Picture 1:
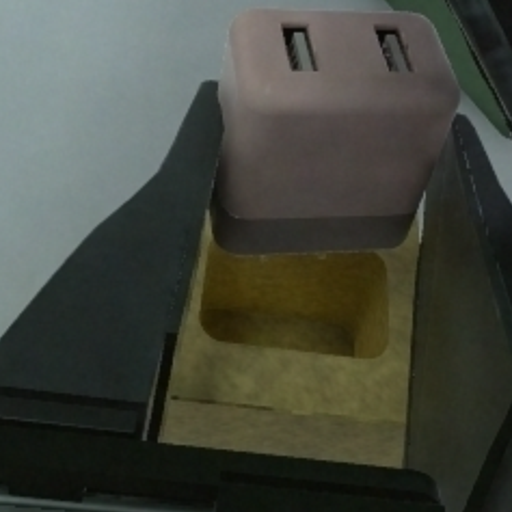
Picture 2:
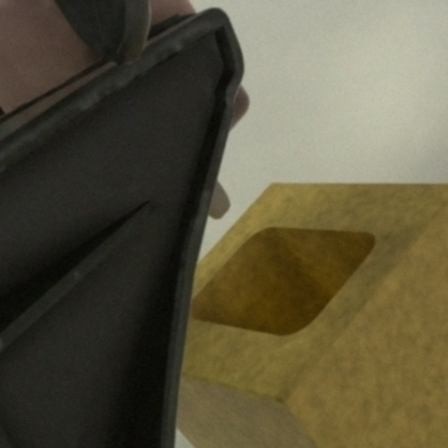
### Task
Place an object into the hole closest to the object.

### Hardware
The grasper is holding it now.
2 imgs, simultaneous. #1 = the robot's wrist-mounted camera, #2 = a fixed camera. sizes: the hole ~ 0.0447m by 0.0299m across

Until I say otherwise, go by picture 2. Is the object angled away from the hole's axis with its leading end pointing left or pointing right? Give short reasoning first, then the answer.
Leading end at [203, 217]
30 mm back along its center line: [121, 98]
If it were straight, that would be at [116, 102]
The difference has a component of 6.6 px right
At about 5.13 px/mm, that's 6.6 / 5.13 = 1.3 mm
Its tail end leans asin(1.3 / 30) = 2° that way, so its leading end points left
Final answer: Left

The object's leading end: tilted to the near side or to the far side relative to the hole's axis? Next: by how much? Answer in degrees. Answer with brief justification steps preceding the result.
If it were straight, the object would be seen about 68° from end-on
It's seen about 69° from end-on
Its tail end leans 69 - 68 = 1° to the far side, so its leading end points to the near side
Final answer: Near side, 1 degree

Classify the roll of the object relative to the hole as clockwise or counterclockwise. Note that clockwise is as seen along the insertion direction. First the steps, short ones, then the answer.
Across its leading end, its midline runs from [196, 225] to [210, 208]
Matched to the hole, that would run from [194, 225] to [212, 208]
So it's rolled about 11° counterclockwise
Final answer: Counterclockwise

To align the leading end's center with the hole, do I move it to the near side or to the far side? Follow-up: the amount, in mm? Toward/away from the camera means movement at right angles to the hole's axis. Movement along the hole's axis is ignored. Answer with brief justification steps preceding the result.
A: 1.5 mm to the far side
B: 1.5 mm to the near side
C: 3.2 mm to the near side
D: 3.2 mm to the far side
Picture 2: leading end at [203, 217], hole at [276, 277]
Picture 1: leading end at [290, 252], hole at [297, 291]
Let g be the gap along the axis, d the offset away from picture 2's camera, and s the offset to the right in picture 2
s ≈ -4.8 mm
In picture 2 it looks 19.1 mm out along the axis: 0.89 g + 0.46 d + 0.01 s = 19.1
In picture 1 it looks -4.0 mm across the axis (right is positive): -0.98 d + 0.19 s = -4.0
Solving: g = 19.9 mm, d = 3.2 mm
Final answer: C
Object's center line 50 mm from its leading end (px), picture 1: [335, 91]
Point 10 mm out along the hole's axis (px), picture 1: [304, 268]
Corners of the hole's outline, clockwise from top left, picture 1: [210, 227], [386, 250], [390, 362], [196, 338]
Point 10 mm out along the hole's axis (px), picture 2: [251, 242]
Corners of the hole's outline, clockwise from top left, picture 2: [258, 226], [386, 233], [298, 339], [177, 316]
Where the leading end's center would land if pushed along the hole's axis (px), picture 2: [255, 285]
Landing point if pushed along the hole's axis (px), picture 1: [276, 300]

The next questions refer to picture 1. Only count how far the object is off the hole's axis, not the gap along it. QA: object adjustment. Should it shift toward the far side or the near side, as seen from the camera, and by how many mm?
Far side, 4.0 mm

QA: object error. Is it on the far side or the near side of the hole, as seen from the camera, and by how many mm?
Near side, 4.0 mm
